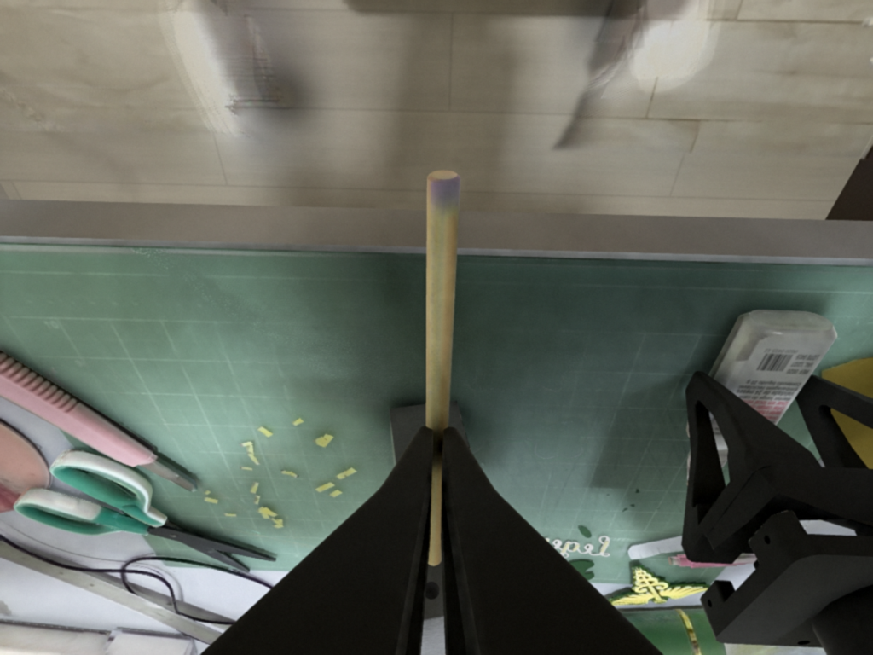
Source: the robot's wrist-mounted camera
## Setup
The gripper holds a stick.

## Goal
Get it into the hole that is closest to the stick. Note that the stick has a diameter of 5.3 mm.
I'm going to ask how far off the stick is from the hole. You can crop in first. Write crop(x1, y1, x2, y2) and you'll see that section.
crop(380, 500, 520, 640)
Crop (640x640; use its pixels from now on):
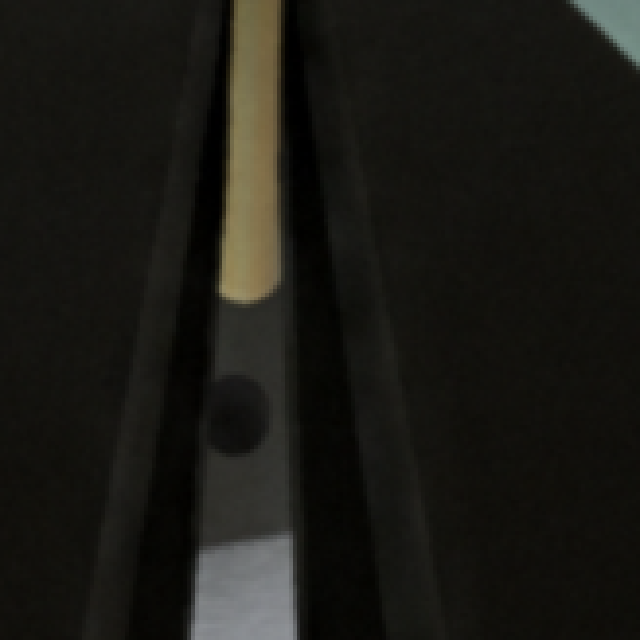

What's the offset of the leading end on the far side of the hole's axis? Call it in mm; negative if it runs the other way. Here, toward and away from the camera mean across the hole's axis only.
-1.9

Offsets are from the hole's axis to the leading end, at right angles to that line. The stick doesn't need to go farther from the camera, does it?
Yes, it does.

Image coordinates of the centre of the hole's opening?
(234, 414)

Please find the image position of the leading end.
(244, 267)

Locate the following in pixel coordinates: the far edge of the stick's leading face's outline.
(245, 230)

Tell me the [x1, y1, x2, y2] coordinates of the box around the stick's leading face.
[207, 230, 282, 306]

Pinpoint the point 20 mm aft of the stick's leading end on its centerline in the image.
(248, 121)

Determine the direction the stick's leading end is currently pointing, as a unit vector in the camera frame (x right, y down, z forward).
[-0.02, 0.79, 0.61]

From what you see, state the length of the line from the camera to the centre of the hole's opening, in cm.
19.5 cm

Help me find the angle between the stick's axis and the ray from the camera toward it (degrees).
25

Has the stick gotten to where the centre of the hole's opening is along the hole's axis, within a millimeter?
No

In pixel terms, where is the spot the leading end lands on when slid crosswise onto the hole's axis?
(236, 240)

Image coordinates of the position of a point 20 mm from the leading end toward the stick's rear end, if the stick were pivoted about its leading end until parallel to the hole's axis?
(247, 123)
